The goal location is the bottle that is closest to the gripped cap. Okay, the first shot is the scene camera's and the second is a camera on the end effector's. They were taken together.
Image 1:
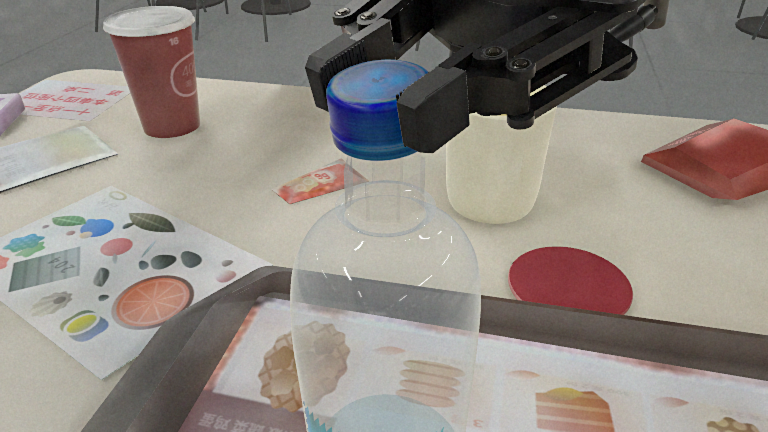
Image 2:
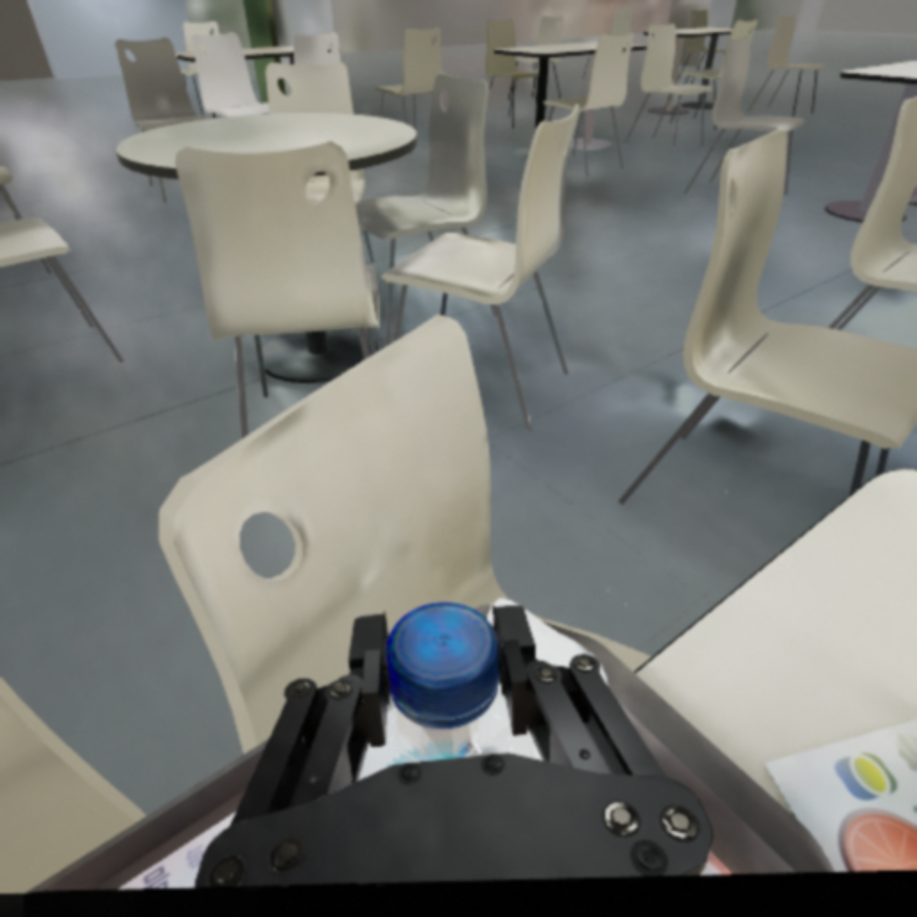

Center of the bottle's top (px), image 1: (385,164)
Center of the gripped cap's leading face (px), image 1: (384,132)
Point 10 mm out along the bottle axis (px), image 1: (384,134)
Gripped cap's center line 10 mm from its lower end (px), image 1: (381,103)
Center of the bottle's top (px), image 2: (437,694)
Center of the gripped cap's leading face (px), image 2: (444,681)
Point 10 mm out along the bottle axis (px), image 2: (436,675)
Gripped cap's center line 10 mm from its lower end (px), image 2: (443,657)
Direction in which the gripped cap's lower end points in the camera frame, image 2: [0.02, 0.86, 0.52]
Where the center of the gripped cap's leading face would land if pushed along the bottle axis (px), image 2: (444,699)
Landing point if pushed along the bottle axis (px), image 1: (384,160)

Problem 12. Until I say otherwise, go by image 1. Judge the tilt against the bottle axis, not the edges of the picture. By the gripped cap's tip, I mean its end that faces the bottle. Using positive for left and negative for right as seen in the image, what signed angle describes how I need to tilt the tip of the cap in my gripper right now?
5°

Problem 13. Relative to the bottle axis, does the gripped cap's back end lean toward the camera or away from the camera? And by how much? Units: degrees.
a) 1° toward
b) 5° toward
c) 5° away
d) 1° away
b

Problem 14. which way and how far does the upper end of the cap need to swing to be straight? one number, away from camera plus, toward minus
+5°

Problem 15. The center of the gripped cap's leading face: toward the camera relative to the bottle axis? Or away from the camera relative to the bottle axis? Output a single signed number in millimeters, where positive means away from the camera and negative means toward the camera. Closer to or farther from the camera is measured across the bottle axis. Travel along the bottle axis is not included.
2.7

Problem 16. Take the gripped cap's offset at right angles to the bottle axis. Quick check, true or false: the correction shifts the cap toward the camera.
True

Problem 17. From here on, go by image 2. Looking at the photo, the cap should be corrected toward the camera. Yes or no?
No

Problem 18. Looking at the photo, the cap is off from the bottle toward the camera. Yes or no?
Yes

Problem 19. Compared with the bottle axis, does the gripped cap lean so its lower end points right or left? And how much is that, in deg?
0°
